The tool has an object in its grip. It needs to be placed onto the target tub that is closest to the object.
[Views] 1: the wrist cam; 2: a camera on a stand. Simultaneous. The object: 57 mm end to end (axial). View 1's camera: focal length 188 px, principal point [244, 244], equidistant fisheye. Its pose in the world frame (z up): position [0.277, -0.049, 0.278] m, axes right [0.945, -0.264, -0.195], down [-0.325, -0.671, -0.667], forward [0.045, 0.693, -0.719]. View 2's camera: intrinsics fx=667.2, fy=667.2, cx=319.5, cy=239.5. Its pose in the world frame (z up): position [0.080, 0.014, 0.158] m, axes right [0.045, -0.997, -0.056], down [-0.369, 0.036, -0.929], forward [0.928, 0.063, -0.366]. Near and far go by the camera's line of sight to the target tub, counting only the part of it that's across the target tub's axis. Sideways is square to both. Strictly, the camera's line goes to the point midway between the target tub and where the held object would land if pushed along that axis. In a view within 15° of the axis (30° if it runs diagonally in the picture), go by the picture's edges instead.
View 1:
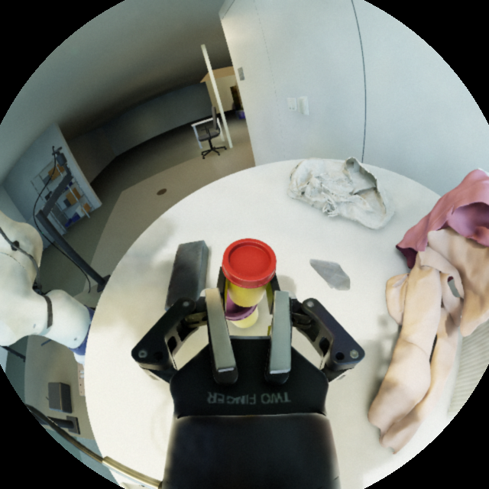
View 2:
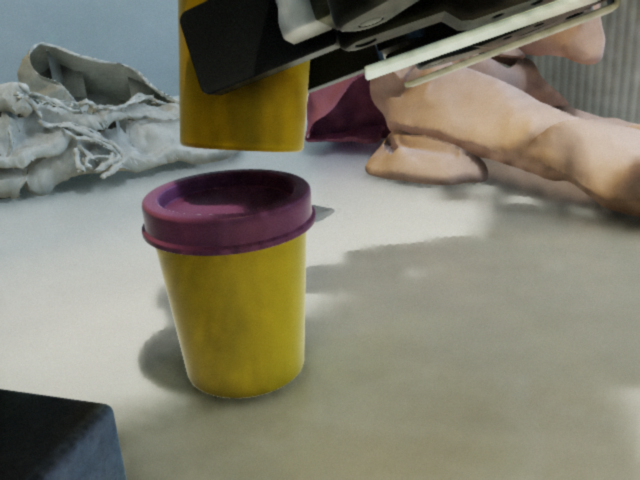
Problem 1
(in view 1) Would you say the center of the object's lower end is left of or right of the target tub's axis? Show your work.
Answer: Lower end at [246, 291], target tub at [234, 296]
Gap along the axis ≈ 8.3 mm
Pushed straight on, it lands at [247, 294]
Its miss has a component of 12.8 px right
Scale that way ≈ 0.94 px/mm
Offset = 12.8 / 0.94 = 13.6 mm
Answer: Right

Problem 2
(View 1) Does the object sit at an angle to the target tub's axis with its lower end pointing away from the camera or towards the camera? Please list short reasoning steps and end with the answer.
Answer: Lower end at [246, 291]
50 mm back along its center line: [249, 262]
If it were straight, that would be at [234, 262]
The difference has a component of 5.9 px towards the camera
At about 0.97 px/mm, that's 5.9 / 0.97 = 6.1 mm
Its tail end leans asin(6.1 / 50) = 7° that way, so its lower end points away from the camera
Answer: Away
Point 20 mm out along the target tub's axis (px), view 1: [229, 287]
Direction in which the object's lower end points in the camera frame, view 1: [-0.04, 0.66, 0.75]
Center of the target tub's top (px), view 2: [226, 190]
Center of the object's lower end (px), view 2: [242, 149]
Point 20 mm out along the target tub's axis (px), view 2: [218, 119]
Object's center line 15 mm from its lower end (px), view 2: [243, 97]
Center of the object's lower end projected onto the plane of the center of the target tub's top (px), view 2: [245, 176]
